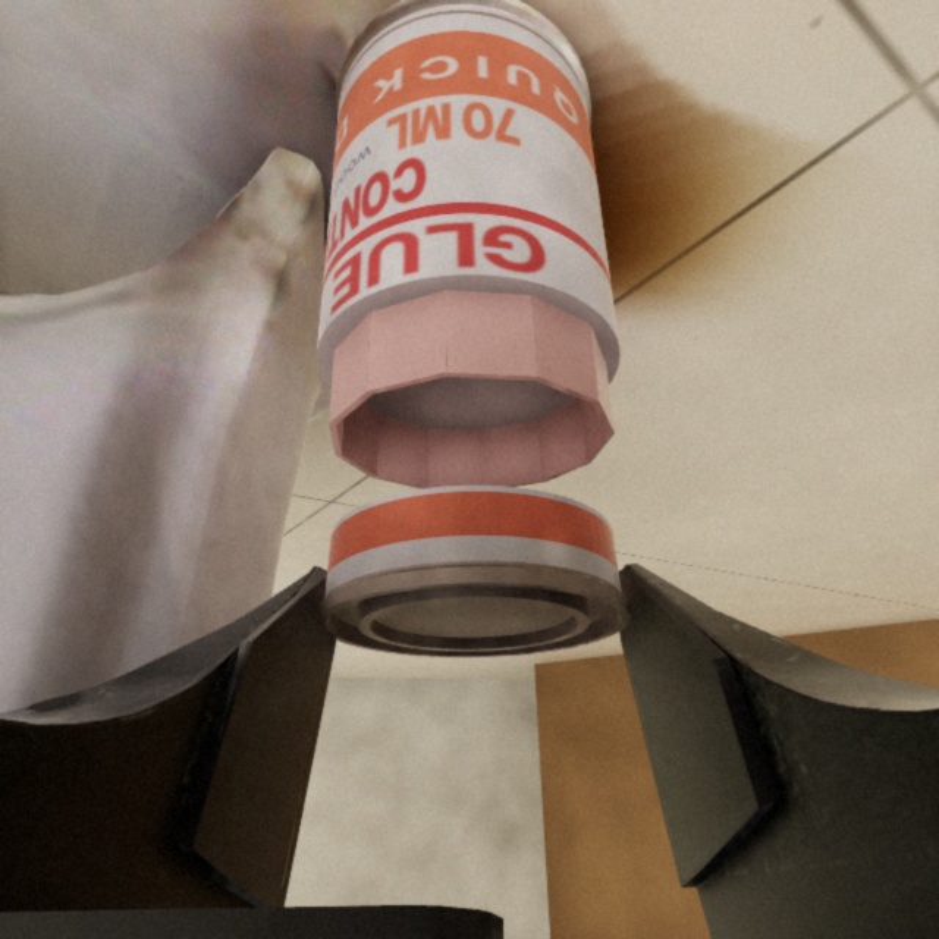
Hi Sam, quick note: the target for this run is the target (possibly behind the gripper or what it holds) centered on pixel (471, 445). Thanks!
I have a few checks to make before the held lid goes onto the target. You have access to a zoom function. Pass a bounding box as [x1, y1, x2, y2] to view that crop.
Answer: [230, 160, 720, 650]
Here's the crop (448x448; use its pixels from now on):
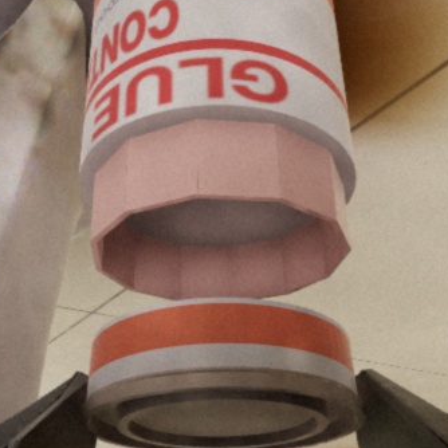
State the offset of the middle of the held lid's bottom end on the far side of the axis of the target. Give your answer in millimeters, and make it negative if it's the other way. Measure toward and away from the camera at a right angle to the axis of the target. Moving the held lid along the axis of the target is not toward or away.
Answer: 23.9
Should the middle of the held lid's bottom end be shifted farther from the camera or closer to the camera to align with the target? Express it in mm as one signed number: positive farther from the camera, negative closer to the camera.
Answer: -23.9
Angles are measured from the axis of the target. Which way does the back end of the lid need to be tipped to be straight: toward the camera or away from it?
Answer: The back end needs to be tipped away from the camera.
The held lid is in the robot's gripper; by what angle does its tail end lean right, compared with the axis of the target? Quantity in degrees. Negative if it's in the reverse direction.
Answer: -0.1
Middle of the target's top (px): (220, 260)
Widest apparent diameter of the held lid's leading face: 258 px
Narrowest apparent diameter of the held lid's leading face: 93 px
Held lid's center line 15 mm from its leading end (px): (222, 408)
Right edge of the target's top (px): (348, 257)
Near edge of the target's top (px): (218, 193)
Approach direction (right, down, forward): [-0.02, -0.93, 0.37]
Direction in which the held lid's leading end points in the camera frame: [-0.02, -0.88, 0.47]
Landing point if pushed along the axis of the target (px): (220, 295)
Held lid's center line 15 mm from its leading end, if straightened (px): (222, 409)
